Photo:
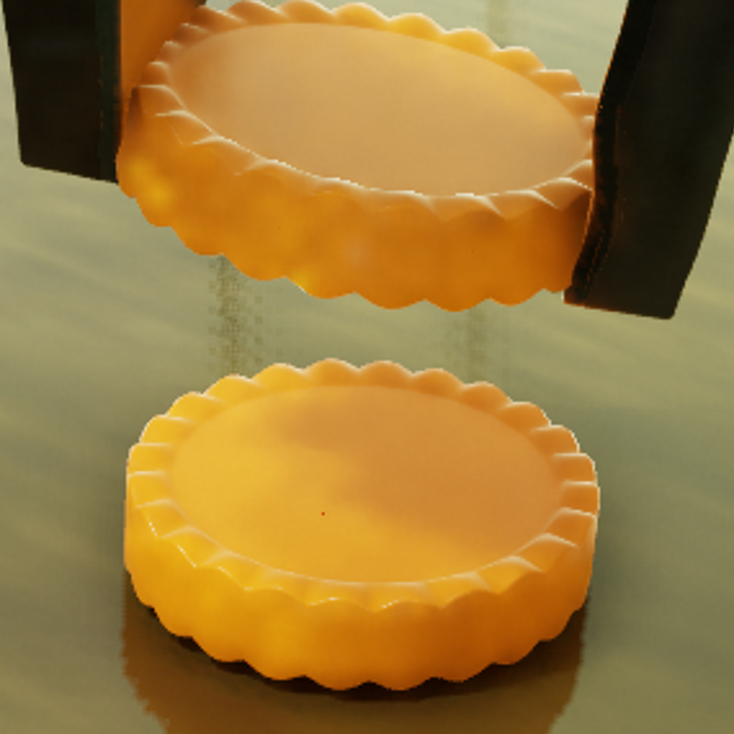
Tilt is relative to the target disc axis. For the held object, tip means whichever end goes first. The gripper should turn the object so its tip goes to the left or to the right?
So the tip goes to the right.

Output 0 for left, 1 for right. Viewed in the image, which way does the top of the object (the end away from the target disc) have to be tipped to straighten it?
0

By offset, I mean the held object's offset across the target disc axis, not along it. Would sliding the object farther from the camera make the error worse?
No

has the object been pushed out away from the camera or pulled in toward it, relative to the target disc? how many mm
pulled in toward the camera, 1 mm

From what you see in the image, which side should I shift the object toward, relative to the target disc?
The right

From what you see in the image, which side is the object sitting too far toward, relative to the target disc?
The left
